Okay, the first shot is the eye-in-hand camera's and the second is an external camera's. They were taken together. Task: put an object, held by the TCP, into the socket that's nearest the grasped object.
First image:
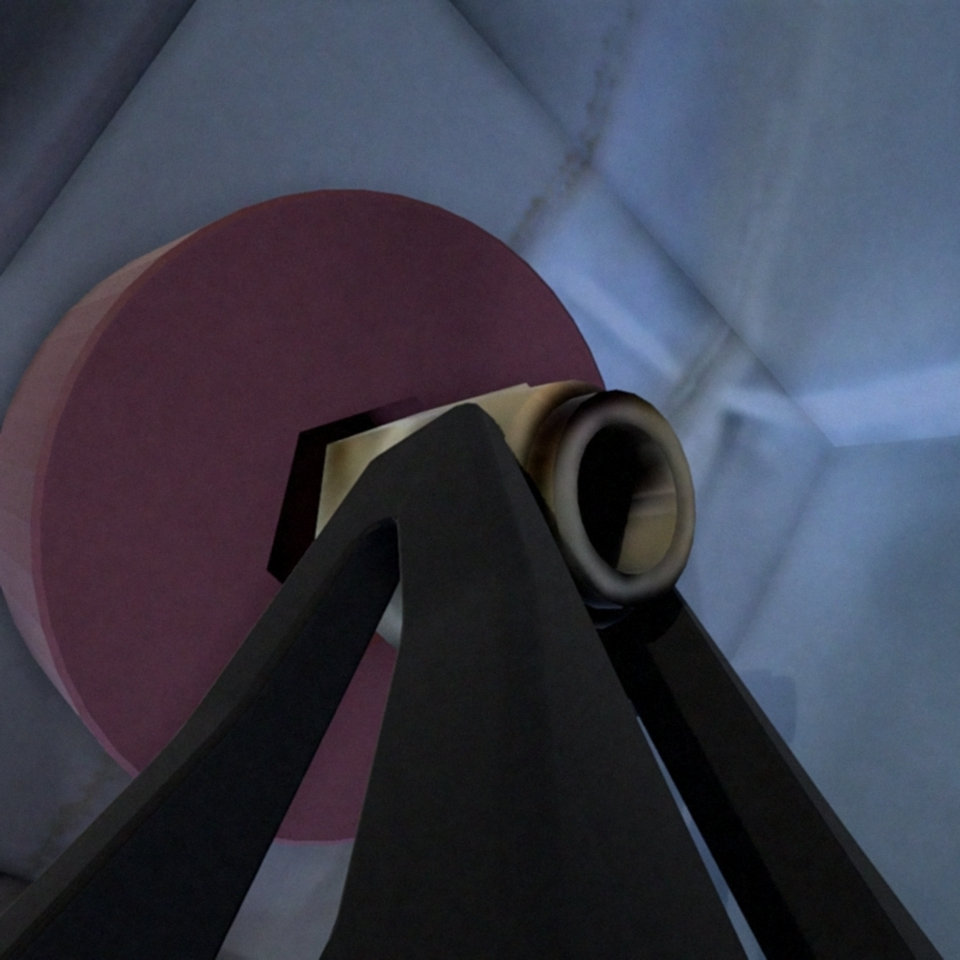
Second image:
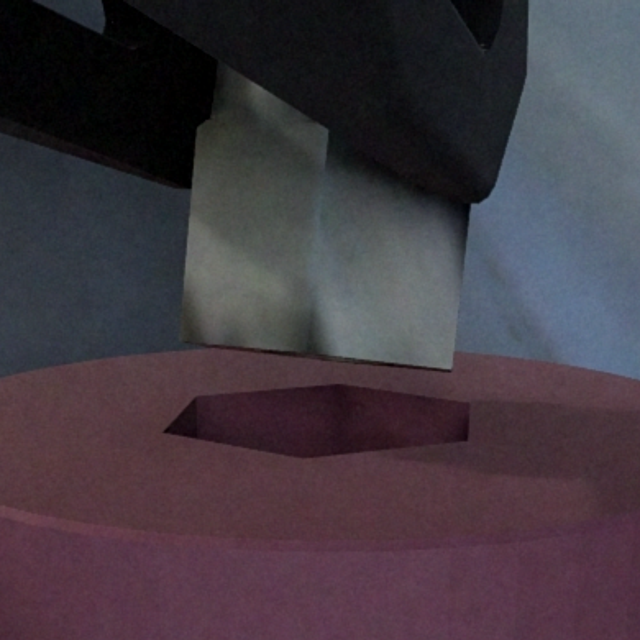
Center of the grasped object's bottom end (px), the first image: (408, 527)
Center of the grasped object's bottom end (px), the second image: (321, 357)
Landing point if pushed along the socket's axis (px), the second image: (321, 417)
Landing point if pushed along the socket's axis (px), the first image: (385, 522)
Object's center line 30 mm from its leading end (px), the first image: (587, 503)
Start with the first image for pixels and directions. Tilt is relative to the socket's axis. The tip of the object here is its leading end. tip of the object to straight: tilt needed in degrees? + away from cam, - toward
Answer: +5°
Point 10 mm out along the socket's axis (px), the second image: (323, 316)
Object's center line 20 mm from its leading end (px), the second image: (342, 149)
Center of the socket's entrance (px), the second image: (323, 417)
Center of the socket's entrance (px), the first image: (386, 522)
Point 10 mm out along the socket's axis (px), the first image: (426, 531)
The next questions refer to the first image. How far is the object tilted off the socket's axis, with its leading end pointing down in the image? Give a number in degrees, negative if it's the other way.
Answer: 12
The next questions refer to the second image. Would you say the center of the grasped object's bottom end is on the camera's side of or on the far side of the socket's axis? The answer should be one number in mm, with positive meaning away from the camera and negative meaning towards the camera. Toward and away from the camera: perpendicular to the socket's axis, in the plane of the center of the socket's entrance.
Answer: 0.0
